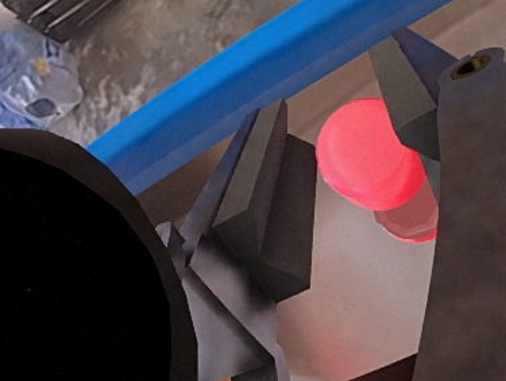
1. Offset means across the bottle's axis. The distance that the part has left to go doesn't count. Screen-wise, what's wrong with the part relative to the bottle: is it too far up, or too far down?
It's too far up on the screen.
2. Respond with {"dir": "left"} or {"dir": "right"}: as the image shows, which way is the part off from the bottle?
{"dir": "left"}
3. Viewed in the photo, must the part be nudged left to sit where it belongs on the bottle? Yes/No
No
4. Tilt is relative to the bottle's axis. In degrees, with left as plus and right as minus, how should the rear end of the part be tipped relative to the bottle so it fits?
-7°
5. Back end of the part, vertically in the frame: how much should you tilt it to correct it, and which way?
9°, down
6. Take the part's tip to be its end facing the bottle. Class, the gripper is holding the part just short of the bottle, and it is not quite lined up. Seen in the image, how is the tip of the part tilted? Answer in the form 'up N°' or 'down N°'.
down 9°
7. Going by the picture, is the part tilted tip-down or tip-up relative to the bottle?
tip-down
